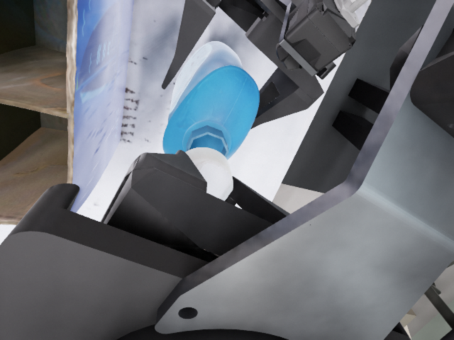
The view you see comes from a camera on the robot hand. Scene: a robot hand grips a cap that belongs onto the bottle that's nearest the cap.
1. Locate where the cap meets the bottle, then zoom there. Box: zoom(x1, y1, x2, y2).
zoom(140, 90, 260, 210)
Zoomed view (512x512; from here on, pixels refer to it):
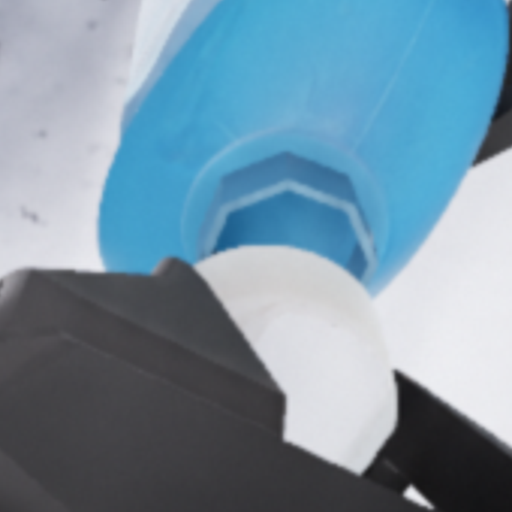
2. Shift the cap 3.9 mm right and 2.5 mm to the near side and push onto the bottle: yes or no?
Yes. It's already straight, so go ahead.
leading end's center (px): (266, 352)
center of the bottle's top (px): (288, 265)
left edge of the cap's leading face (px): (145, 359)
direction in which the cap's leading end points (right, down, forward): [-0.09, -0.50, 0.86]
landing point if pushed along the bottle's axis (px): (263, 281)
